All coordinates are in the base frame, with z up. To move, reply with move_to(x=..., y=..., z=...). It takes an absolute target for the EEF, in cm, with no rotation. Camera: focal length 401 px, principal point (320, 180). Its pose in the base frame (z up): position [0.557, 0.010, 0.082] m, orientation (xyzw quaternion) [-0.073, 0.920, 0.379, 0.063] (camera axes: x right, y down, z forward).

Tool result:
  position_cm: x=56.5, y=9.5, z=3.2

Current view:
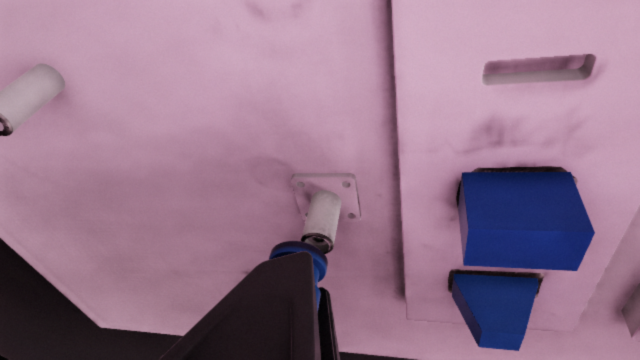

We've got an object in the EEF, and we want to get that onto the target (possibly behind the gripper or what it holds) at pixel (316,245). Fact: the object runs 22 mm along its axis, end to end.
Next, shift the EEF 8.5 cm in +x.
move_to(x=65.0, y=9.5, z=3.2)
